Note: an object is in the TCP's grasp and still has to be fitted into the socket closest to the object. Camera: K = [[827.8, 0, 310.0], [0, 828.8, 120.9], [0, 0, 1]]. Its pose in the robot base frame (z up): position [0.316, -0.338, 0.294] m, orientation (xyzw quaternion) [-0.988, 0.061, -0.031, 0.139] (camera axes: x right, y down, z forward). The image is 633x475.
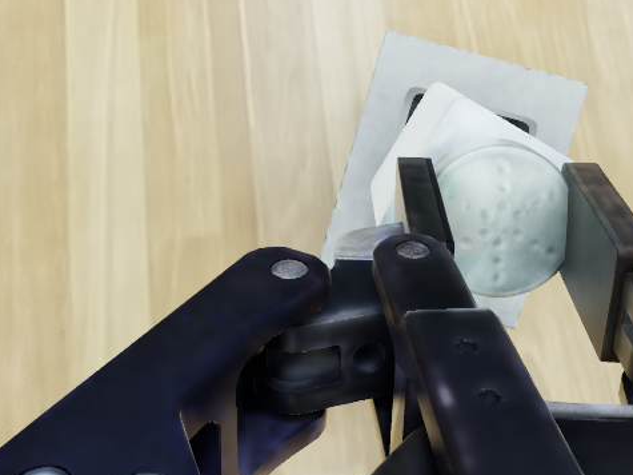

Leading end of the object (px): (456, 166)
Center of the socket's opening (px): (454, 166)
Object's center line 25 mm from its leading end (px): (469, 184)
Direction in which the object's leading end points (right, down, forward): [0.04, -0.11, 0.99]
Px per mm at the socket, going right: 3.6
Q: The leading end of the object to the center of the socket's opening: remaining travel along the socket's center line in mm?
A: Unclear when looking along the axis: about 1 to 26 mm. A side view would help.
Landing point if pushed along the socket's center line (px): (456, 166)
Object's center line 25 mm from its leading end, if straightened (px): (454, 168)
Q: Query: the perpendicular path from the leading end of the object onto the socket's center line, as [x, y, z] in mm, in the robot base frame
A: [-0.4, 0.1, -0.1]
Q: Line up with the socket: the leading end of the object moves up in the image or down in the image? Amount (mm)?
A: 0.0 mm
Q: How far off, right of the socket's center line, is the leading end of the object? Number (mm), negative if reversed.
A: 0.5
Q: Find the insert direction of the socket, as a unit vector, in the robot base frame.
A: [0.26, 0.21, -0.94]
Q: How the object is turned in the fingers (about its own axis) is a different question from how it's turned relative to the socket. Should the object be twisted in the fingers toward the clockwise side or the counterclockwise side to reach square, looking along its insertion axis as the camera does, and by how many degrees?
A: the counterclockwise side, 29 degrees
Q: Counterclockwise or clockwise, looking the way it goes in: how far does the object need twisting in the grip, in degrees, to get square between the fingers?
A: counterclockwise, 29 degrees
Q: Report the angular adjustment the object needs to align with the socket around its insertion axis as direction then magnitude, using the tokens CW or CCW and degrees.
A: CCW 15
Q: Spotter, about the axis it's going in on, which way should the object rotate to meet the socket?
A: Counterclockwise
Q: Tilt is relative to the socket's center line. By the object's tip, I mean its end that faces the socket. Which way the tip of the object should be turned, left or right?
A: It should be turned to the right.
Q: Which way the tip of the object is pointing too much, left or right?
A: It points too much to the left.
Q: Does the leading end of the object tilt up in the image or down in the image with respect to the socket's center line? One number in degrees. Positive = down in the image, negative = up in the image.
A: -8
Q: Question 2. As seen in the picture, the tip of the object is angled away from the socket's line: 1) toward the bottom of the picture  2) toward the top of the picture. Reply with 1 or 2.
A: 2
